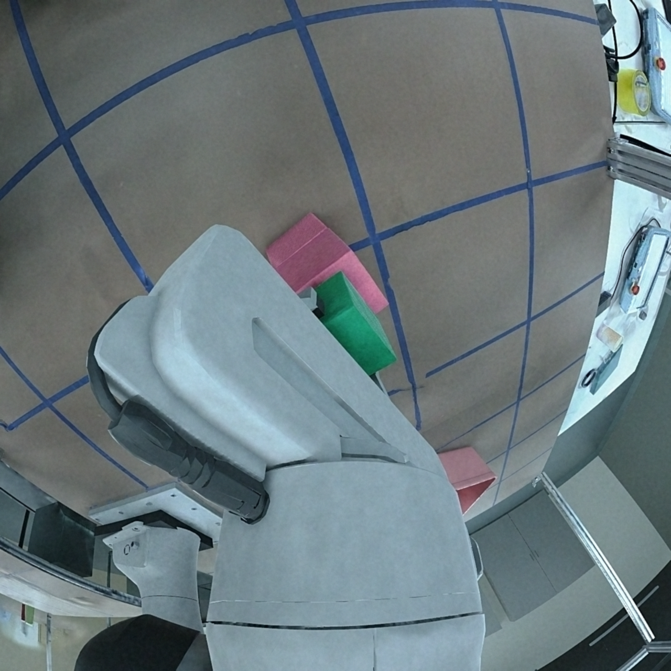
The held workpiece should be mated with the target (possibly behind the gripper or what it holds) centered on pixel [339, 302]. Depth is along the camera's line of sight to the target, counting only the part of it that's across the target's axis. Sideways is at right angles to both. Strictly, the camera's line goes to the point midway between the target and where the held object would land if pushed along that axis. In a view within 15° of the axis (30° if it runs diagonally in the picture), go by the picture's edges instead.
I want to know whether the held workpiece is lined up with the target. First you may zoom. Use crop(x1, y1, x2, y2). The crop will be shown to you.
crop(190, 160, 440, 410)
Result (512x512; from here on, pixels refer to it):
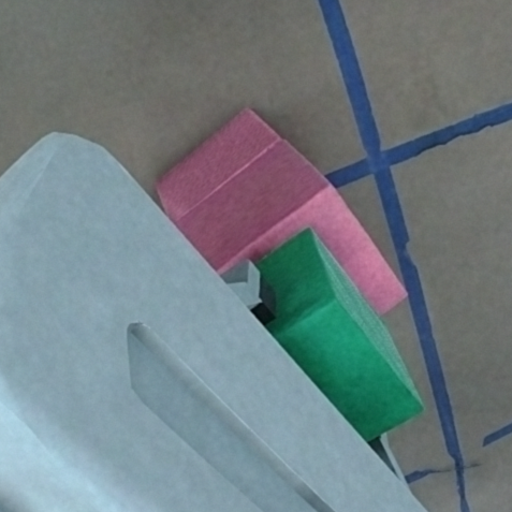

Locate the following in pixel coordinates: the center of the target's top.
(307, 292)

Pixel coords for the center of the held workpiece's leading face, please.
(287, 319)

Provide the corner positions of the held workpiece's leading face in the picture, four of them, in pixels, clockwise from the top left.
(184, 314), (309, 225), (386, 325), (268, 402)

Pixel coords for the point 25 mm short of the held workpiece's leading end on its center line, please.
(293, 358)

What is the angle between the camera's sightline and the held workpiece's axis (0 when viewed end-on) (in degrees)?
29 deg

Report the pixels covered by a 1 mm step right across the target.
2.8

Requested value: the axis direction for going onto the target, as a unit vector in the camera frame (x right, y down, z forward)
[-0.28, -0.54, 0.79]

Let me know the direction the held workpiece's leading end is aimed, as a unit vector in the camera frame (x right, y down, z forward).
[-0.09, -0.53, 0.84]

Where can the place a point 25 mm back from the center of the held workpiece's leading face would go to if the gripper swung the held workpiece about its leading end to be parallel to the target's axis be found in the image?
(309, 359)

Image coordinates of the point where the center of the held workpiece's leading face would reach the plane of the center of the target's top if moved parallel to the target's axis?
(278, 302)

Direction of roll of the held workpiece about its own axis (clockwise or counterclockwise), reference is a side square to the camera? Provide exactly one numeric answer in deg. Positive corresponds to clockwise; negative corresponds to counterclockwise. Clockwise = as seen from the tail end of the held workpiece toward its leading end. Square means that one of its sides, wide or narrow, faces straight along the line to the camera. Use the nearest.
-28

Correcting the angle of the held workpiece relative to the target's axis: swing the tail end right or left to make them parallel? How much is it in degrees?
right, 9 deg

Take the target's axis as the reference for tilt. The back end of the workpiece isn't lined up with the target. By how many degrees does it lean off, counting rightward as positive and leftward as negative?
-9°

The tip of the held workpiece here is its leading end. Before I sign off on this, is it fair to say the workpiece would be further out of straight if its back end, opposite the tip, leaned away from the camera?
No

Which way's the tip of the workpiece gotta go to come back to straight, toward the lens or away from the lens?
Toward
